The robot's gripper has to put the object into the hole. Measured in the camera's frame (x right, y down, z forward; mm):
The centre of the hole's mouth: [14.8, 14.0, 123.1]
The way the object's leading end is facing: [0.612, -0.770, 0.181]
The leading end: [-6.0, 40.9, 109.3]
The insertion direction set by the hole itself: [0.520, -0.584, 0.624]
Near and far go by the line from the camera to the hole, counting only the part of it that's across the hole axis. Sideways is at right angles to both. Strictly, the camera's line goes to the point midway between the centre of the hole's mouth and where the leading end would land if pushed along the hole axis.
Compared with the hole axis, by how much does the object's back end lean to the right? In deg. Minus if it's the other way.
-3
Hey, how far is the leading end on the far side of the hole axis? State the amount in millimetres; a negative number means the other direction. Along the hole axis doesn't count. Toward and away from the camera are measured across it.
+11
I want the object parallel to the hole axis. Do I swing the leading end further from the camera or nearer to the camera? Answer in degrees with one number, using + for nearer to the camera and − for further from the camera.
-28
